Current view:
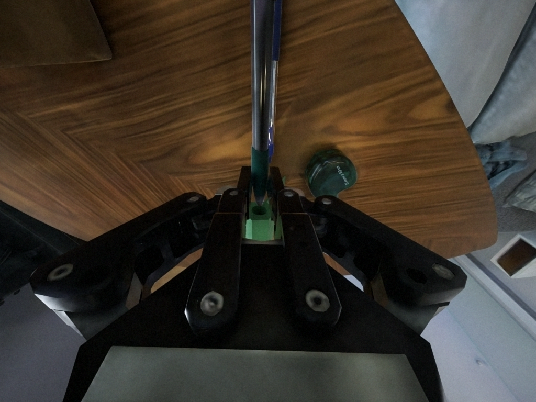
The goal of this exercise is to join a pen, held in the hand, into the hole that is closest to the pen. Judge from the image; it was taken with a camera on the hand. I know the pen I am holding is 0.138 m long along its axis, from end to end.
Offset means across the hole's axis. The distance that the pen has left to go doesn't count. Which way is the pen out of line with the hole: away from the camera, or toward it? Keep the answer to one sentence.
It is out of line toward the camera.
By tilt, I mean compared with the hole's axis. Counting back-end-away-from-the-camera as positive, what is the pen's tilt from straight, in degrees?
-7 degrees
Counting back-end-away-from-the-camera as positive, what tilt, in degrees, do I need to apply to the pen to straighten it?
7 degrees
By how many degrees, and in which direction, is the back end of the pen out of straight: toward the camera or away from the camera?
7°, toward the camera
